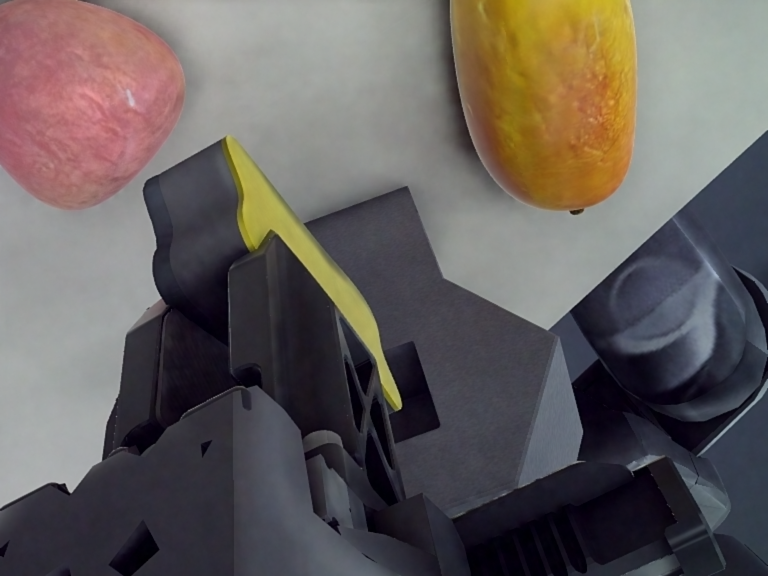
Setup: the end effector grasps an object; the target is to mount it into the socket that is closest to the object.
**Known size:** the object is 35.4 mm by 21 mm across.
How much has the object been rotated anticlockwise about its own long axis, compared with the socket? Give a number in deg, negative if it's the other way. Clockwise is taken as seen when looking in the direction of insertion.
+1
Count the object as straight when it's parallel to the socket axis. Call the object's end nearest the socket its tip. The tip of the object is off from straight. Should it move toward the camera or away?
toward
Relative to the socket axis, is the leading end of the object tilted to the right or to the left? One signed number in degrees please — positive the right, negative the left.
+11
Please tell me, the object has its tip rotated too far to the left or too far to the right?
Too far to the right.
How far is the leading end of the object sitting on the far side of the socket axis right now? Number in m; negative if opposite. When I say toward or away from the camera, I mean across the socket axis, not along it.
-0.018
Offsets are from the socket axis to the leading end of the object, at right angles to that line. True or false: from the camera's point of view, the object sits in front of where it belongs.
True
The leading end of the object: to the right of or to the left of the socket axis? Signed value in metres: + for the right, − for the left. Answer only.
-0.007
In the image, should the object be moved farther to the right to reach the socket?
Yes
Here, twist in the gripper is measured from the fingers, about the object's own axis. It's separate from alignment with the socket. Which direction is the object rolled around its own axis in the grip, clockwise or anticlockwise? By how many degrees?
Anticlockwise, 1°
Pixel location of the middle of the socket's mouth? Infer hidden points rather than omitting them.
[388, 394]
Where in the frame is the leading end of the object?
[352, 376]
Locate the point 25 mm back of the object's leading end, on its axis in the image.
[303, 325]
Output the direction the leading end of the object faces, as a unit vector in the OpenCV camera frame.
[0.40, 0.53, 0.75]
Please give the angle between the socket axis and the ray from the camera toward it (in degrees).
46°
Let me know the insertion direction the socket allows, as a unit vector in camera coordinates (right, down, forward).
[0.30, 0.73, 0.61]
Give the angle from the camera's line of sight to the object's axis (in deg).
39°
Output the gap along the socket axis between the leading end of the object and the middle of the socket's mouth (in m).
0.028 m
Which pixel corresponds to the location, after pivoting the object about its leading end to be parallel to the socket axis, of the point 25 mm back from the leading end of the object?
[316, 302]
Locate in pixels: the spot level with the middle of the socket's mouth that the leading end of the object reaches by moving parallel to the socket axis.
[387, 449]
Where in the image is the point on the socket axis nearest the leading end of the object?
[356, 322]
